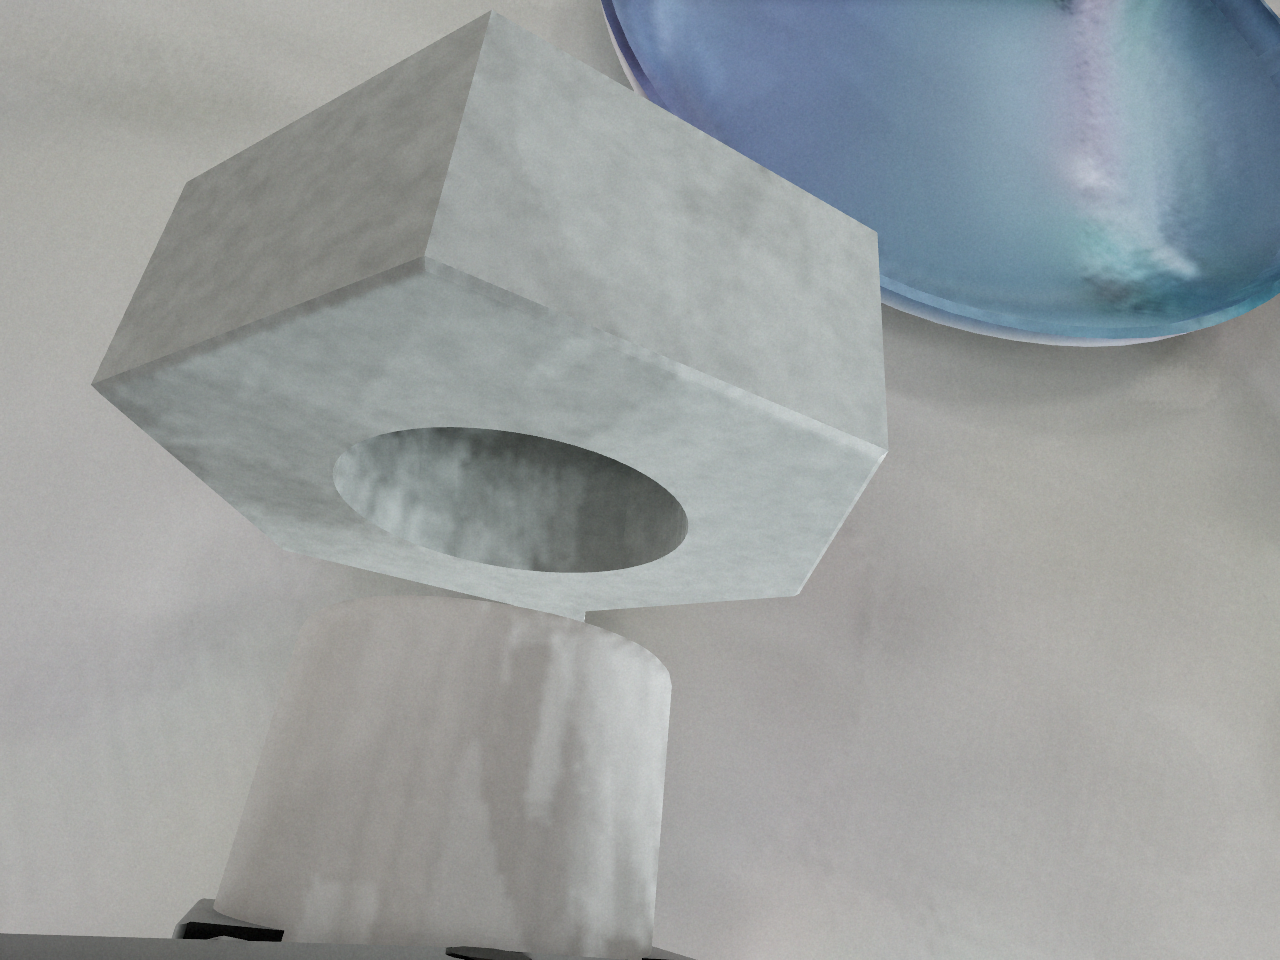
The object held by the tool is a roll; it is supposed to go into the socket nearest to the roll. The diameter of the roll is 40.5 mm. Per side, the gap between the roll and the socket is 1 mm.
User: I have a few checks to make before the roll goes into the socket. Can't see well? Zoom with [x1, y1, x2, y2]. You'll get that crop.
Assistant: [170, 170, 960, 960]
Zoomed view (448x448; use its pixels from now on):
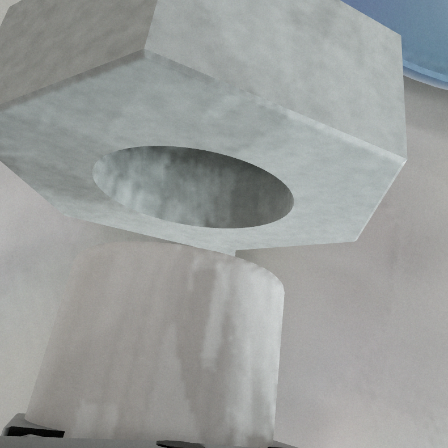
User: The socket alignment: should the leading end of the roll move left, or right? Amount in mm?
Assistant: Left, 0.4 mm
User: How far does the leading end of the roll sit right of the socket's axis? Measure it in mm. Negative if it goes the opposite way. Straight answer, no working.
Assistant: 0.4
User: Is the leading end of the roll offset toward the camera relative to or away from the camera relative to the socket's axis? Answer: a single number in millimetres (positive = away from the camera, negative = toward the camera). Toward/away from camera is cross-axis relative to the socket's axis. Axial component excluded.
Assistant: 0.0
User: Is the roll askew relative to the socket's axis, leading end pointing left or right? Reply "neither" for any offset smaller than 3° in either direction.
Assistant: neither
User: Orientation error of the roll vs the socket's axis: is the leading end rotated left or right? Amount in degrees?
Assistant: Right, 1°
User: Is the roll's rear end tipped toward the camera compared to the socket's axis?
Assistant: Yes
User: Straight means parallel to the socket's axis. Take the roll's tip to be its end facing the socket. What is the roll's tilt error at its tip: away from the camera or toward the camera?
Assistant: The tip is off by 3° away from the camera.
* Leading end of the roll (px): (183, 274)
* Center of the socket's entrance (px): (195, 195)
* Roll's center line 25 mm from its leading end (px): (156, 417)
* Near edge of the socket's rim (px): (203, 149)
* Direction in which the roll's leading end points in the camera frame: [0.10, -0.88, 0.47]
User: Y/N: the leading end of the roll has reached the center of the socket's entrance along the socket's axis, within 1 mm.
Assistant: No
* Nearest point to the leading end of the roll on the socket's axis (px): (181, 274)
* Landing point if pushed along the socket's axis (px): (197, 195)
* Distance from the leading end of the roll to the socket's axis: 0.4 mm
